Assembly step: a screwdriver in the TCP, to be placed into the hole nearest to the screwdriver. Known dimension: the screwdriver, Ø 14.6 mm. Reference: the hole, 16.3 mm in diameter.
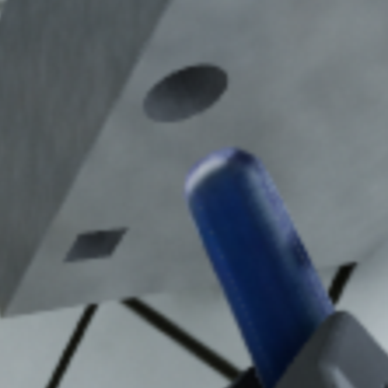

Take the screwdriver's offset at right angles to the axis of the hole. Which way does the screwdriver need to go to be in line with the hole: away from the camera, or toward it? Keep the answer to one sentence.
It needs to go away from the camera.
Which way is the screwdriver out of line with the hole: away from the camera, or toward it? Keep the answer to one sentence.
It is out of line toward the camera.
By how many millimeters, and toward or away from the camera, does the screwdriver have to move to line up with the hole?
2.1 mm away from the camera.
